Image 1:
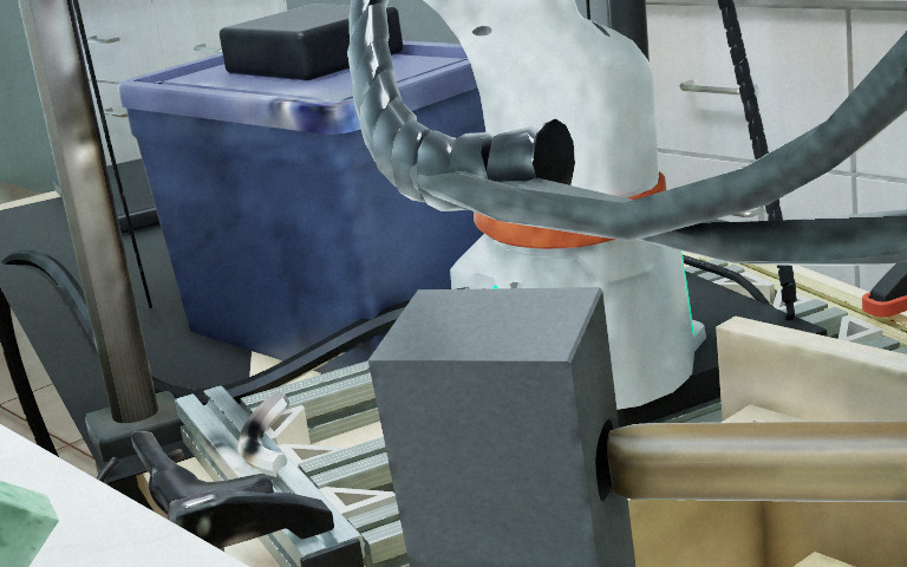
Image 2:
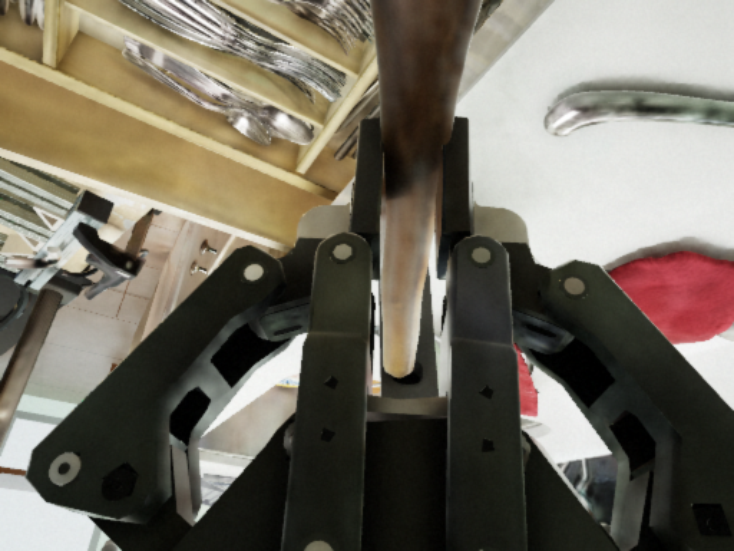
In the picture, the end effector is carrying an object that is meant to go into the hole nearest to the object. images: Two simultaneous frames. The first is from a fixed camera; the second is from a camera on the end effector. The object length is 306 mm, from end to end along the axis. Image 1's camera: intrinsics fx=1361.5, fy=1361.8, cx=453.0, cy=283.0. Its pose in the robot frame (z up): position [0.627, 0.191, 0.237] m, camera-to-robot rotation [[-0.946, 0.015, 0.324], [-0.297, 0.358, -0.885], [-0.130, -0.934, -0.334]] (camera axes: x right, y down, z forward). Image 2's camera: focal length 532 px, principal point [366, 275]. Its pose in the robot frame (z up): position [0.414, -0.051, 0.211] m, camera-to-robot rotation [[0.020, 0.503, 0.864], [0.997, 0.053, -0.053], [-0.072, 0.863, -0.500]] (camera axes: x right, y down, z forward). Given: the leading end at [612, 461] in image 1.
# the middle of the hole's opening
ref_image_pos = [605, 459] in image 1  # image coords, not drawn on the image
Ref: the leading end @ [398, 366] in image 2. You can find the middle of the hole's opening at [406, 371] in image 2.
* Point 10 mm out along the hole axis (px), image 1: [656, 460]
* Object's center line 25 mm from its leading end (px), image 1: [739, 462]
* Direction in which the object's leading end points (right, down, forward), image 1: [-0.95, 0.04, 0.32]
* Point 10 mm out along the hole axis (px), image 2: [407, 365]
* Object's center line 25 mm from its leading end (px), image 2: [399, 349]
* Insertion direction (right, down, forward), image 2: [0.02, 0.50, 0.86]
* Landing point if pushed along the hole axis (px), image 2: [398, 366]
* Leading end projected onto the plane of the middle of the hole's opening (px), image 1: [611, 461]

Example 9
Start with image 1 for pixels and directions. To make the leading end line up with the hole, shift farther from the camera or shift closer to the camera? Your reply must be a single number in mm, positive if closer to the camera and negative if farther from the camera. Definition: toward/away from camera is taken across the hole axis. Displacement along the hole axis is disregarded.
5.4

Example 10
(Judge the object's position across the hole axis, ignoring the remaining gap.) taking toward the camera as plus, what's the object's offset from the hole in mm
-5.4 mm

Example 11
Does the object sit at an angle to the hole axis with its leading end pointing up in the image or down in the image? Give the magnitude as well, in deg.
1° down
